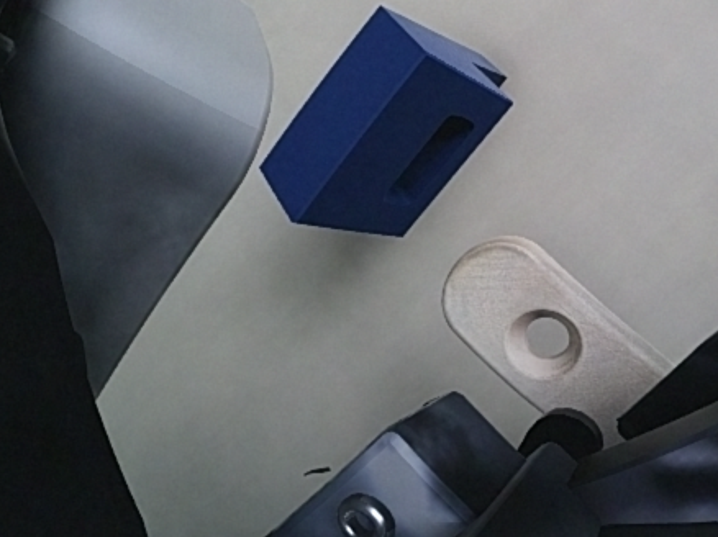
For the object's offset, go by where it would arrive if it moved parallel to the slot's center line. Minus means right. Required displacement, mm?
-8 mm

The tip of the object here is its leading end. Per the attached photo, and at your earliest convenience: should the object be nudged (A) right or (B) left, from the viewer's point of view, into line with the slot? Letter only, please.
A

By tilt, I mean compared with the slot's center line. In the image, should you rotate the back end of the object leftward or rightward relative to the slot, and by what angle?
Leftward, 3°

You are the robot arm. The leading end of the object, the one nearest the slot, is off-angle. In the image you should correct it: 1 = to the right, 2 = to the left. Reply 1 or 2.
1

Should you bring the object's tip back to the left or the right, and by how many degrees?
The right, 3°

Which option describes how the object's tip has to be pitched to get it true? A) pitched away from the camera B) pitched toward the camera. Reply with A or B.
A

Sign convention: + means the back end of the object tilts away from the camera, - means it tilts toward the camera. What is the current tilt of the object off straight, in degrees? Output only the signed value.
+18

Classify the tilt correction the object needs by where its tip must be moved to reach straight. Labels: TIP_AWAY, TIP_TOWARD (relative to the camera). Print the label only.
TIP_AWAY
